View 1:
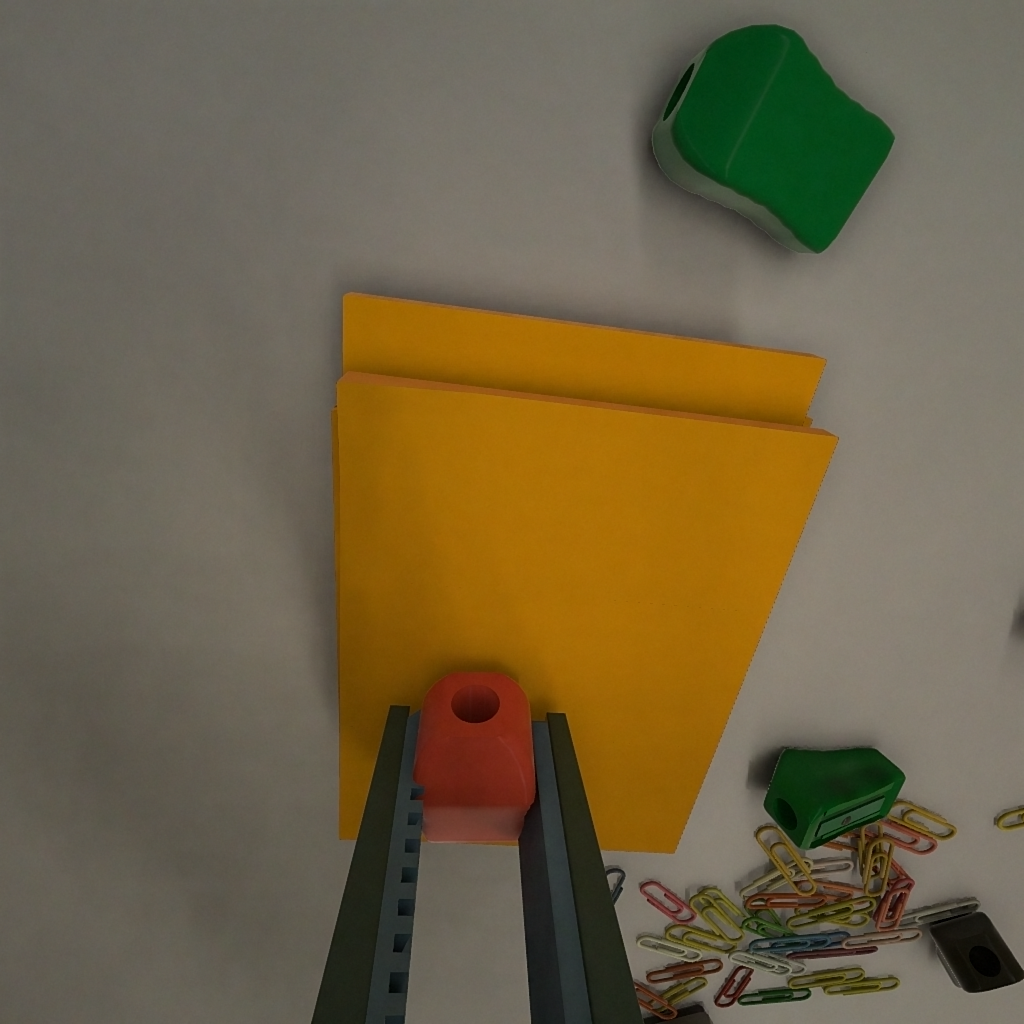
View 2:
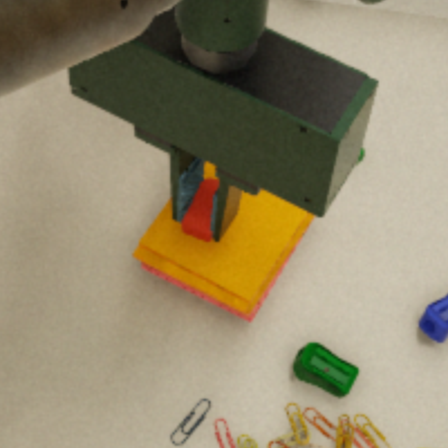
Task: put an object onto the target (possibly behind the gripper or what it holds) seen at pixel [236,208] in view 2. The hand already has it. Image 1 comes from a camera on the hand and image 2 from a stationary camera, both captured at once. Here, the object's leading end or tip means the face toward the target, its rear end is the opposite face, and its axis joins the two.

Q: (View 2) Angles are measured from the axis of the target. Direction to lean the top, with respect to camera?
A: Away from the camera.

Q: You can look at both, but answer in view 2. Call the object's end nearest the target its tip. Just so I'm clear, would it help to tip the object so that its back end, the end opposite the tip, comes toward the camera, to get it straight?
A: No

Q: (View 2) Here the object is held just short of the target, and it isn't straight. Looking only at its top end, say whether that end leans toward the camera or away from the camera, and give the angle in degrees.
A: Toward the camera, 4.0°

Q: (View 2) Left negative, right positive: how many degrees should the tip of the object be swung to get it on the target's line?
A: -1.9°

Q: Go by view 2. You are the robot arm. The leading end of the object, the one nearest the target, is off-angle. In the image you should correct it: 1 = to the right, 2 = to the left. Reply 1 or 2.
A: 2

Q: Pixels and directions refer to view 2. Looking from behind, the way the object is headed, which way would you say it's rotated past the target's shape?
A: Counterclockwise.

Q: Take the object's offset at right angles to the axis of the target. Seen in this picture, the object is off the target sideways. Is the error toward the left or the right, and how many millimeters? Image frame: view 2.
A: Toward the left, 16.9 mm

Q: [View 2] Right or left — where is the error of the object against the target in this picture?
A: Left

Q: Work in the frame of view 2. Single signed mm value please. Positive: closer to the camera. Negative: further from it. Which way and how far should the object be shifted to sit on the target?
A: -7.4

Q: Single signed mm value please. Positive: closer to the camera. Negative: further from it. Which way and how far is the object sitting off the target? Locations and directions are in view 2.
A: 7.4

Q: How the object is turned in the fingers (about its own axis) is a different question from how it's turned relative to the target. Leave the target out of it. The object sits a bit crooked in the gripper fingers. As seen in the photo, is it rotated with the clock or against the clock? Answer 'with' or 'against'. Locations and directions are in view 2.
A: against
